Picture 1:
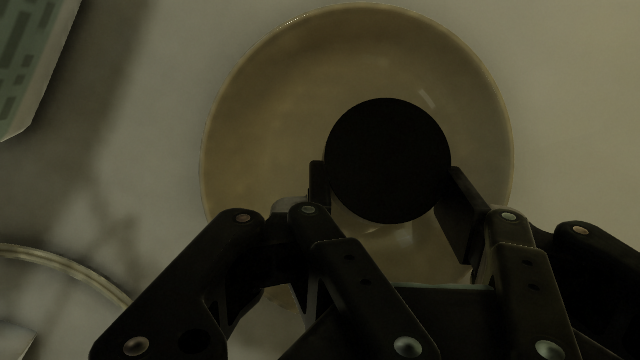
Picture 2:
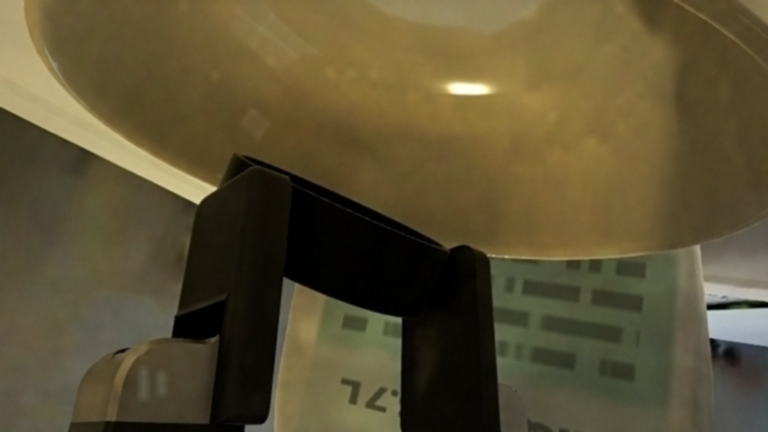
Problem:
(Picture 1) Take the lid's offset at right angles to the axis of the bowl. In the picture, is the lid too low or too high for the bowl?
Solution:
It's too high in the picture.

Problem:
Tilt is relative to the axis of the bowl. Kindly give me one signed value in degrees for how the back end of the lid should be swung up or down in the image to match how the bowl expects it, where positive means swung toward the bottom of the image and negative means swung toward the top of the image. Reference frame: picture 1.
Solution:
+21.0°

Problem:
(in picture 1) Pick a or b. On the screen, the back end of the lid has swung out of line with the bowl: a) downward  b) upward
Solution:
b

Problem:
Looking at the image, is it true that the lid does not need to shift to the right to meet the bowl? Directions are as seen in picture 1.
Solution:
Yes
